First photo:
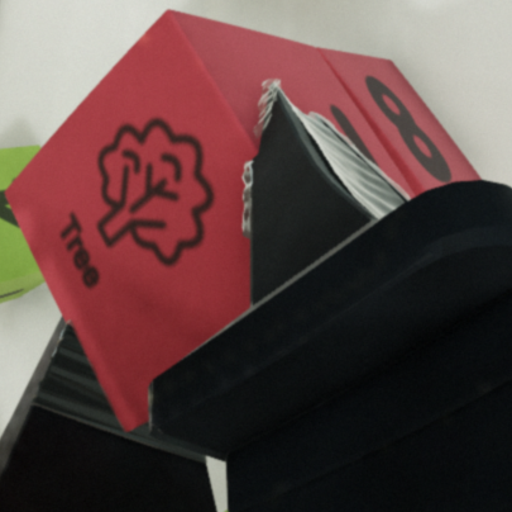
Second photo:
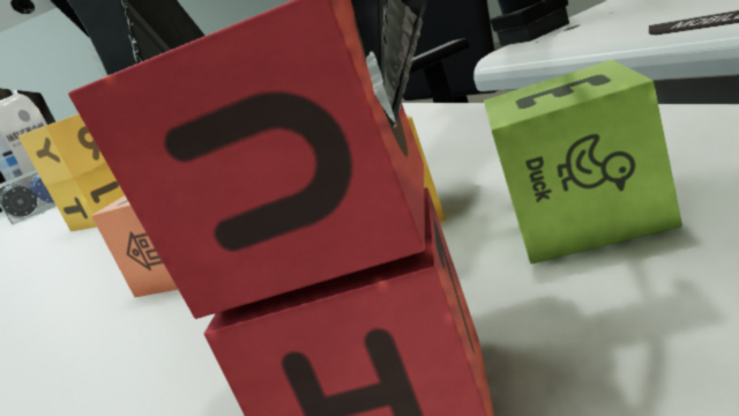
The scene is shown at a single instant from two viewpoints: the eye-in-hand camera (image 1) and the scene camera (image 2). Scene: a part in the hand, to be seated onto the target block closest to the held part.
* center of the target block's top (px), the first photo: [303, 205]
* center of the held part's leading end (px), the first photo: [292, 208]
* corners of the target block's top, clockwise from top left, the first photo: [175, 182], [316, 44], [458, 233], [289, 352]
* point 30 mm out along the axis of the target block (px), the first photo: [229, 228]
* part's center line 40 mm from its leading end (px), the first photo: [177, 229]
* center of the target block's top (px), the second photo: [330, 249]
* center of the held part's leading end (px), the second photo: [323, 232]
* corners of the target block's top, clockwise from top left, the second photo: [257, 239], [428, 185], [437, 265], [200, 334]
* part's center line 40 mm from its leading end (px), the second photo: [250, 68]
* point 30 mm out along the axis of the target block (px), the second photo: [281, 130]
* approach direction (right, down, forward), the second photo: [0.33, 0.89, 0.30]
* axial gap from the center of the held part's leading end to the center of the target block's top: 4.6 mm
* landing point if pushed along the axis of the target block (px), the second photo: [330, 250]
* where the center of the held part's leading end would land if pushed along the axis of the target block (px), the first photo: [301, 205]
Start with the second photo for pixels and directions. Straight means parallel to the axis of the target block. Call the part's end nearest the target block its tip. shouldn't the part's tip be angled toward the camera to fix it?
yes
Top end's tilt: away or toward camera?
toward
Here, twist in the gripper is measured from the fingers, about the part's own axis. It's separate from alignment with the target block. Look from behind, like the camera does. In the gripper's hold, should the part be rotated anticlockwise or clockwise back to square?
It should be rotated anticlockwise by 2 degrees.
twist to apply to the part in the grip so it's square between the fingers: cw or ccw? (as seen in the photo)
ccw
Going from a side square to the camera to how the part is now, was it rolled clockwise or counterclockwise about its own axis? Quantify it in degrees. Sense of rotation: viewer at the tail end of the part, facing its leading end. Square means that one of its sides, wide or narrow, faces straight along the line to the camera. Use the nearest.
clockwise, 18 deg
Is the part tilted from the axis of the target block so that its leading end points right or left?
right
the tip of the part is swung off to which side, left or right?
right
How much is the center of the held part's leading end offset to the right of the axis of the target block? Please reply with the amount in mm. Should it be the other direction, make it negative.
0.1
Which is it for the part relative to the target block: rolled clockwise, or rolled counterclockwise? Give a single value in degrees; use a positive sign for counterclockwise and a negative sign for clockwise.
-2
